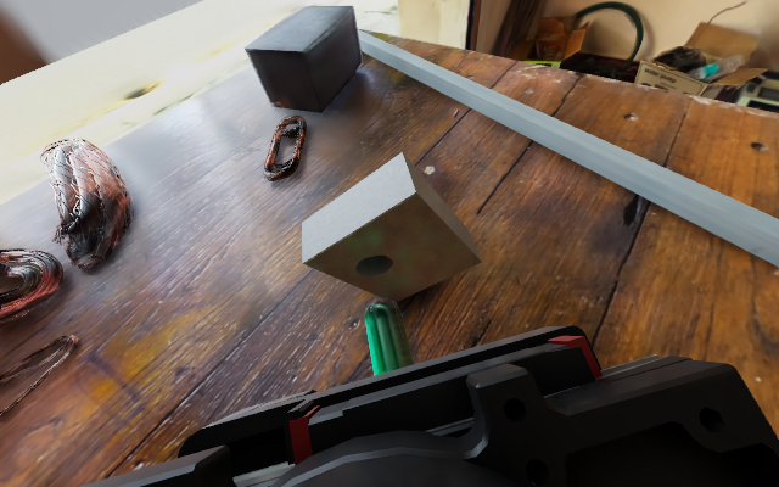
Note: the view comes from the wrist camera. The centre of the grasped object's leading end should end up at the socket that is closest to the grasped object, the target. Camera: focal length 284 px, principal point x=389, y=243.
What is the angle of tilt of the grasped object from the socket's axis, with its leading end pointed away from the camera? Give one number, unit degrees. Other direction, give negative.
1
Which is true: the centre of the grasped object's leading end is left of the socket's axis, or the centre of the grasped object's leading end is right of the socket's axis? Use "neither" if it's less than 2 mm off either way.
neither
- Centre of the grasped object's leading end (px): x=380, y=301
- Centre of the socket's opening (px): x=374, y=265
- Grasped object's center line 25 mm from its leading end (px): x=389, y=349
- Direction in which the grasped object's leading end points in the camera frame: [-0.21, -0.79, 0.58]
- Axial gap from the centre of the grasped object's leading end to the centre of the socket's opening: 21.8 mm
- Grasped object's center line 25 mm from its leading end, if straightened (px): x=389, y=350
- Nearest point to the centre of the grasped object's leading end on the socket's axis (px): x=381, y=301
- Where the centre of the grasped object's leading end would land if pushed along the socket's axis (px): x=373, y=266
